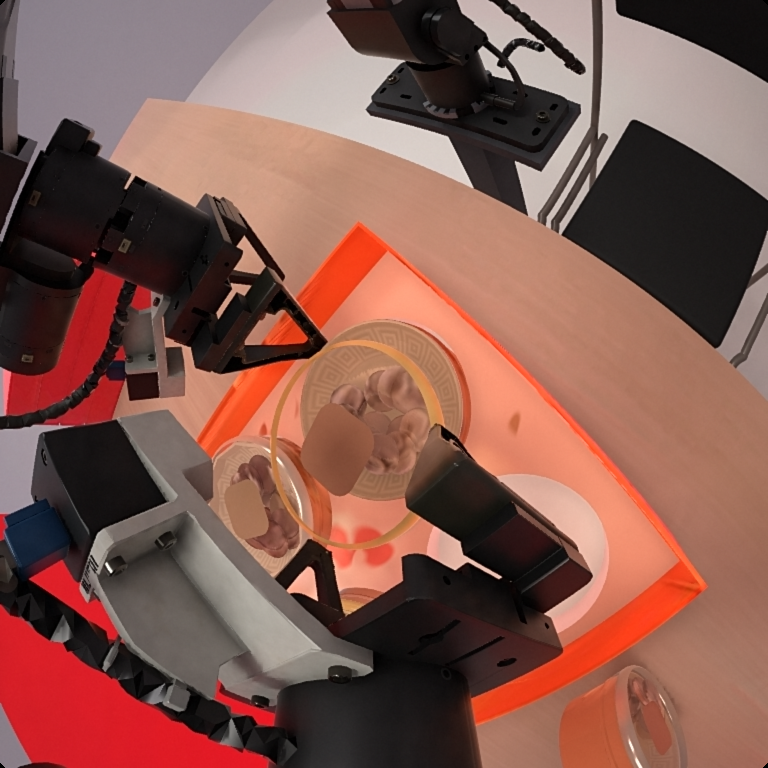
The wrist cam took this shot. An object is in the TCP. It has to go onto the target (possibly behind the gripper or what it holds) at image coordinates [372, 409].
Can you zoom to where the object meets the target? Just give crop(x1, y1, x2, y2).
crop(160, 220, 620, 680)
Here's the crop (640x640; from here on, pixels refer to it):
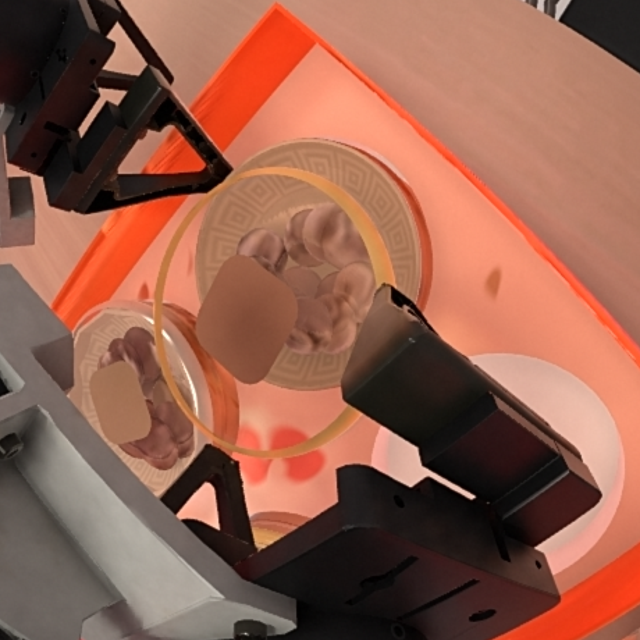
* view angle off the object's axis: 36 degrees
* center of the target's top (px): (295, 264)
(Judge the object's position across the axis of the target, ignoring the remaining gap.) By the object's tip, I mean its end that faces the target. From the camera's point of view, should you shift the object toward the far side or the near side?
The near side
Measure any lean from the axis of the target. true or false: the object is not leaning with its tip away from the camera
true
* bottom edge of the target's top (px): (301, 391)
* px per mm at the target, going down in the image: 2.4
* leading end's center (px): (270, 312)
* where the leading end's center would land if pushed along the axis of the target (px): (289, 310)
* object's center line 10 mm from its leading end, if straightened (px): (256, 314)
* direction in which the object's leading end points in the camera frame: [0.52, 0.18, 0.84]
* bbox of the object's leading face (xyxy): [172, 175, 404, 452]
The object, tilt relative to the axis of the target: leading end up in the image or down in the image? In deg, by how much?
down, 6 degrees
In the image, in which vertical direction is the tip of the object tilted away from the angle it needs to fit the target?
Down
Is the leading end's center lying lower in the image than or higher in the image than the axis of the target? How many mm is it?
lower, 19.4 mm
